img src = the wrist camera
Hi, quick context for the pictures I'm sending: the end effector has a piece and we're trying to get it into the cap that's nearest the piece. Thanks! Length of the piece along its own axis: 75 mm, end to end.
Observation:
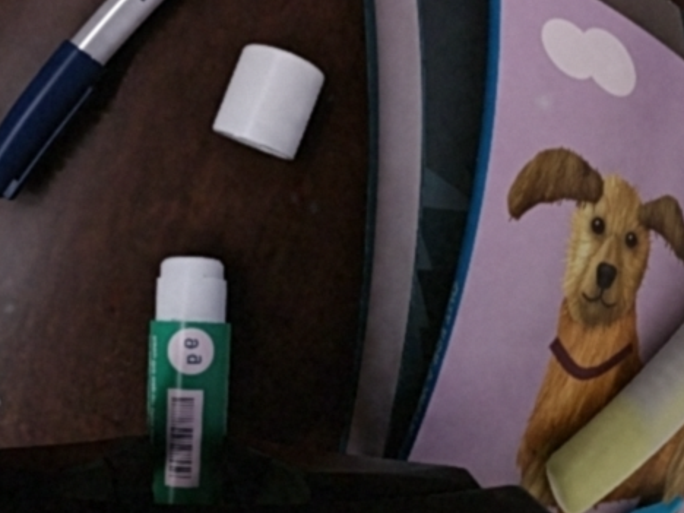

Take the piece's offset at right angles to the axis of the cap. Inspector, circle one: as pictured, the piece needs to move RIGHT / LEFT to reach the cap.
Right
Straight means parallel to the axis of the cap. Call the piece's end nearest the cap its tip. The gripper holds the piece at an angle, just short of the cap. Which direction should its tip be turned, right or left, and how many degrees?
Right, 19 degrees
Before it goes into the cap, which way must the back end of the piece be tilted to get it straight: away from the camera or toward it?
The back end must be tilted 21° away from the camera.
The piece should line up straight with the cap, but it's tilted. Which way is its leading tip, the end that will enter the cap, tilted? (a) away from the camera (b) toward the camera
a
